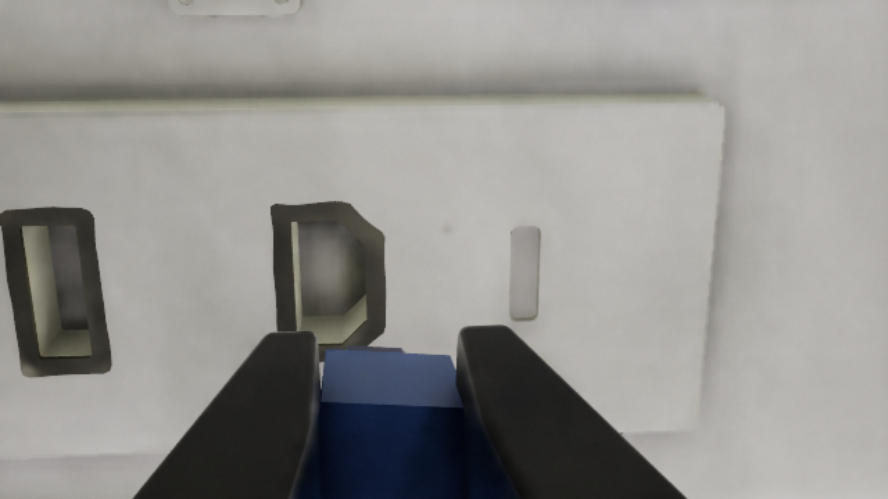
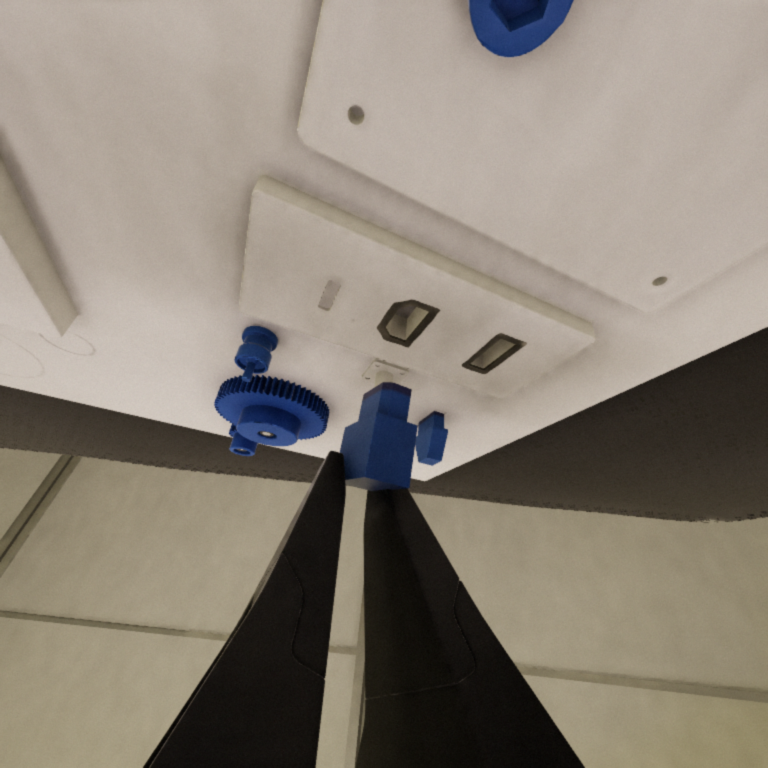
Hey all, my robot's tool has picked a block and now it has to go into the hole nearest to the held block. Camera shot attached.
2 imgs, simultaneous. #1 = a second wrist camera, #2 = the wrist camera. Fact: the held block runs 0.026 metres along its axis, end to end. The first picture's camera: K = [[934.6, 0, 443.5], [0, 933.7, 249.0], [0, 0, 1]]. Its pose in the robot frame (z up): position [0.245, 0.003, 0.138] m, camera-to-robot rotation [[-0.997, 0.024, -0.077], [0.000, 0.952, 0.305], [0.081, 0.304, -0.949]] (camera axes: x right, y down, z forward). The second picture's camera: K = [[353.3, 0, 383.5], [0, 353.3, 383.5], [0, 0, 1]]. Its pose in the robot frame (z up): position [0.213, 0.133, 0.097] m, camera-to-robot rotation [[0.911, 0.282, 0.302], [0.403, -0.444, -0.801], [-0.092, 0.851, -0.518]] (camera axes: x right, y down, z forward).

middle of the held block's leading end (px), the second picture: (384, 392)
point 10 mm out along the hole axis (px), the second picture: (402, 346)
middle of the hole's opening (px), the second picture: (404, 323)
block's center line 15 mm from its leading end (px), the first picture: (383, 476)

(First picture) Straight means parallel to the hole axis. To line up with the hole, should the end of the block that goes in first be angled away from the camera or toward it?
toward
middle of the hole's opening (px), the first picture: (329, 285)
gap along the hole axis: 32.1 mm

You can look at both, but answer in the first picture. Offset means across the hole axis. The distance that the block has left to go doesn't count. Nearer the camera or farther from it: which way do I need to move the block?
Nearer the camera.
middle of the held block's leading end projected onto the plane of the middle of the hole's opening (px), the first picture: (375, 312)
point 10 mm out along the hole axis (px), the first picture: (326, 311)
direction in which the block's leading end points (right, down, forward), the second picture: [0.17, -0.90, 0.40]
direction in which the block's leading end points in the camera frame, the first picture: [-0.09, -0.16, 0.98]
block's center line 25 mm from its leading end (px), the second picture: (369, 481)
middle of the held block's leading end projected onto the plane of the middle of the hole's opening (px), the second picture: (393, 309)
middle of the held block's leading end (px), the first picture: (378, 421)

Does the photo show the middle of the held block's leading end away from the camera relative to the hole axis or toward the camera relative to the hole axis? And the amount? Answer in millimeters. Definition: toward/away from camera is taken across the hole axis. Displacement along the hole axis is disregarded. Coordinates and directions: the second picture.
toward, 6.3 mm

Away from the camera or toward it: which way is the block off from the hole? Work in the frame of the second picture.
toward

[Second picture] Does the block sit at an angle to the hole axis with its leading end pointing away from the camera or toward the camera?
toward

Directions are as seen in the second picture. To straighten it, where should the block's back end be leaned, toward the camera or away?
It should be leaned toward the camera.
